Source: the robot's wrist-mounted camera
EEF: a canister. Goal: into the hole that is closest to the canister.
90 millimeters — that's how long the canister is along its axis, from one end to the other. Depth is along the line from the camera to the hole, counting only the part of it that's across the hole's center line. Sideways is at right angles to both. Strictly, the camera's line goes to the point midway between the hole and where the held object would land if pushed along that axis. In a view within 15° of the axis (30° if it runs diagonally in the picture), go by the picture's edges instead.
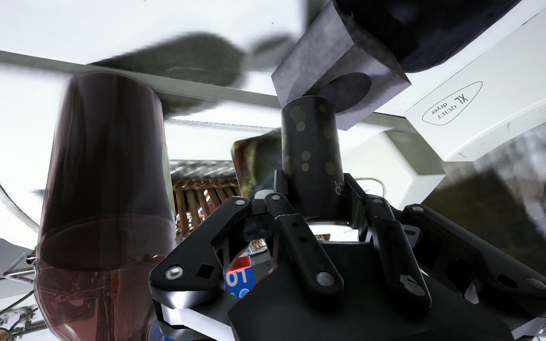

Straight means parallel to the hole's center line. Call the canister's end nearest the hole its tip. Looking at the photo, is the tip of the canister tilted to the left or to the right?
To the right.
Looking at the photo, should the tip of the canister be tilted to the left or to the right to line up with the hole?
To the left.
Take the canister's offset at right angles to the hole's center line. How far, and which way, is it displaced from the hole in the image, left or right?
29 mm left
